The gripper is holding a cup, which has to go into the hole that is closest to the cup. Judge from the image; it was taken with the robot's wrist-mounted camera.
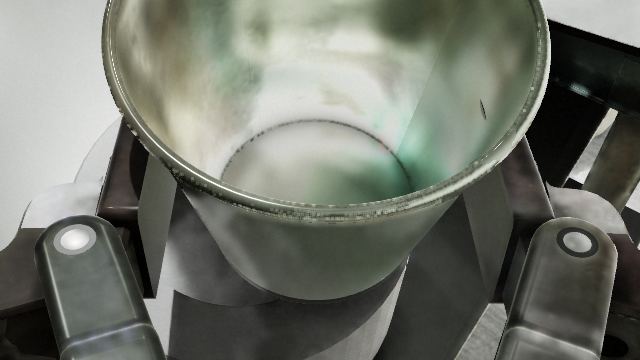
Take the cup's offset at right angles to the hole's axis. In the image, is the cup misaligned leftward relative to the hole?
No
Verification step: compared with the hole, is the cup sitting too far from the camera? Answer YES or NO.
NO
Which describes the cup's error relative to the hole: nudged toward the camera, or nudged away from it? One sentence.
It's nudged toward the camera.
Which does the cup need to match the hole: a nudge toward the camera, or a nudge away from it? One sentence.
It needs a nudge away from the camera.
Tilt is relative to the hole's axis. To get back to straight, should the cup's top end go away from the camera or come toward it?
Away
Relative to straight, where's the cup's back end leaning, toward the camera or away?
It's leaning toward the camera.
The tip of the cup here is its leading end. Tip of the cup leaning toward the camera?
No
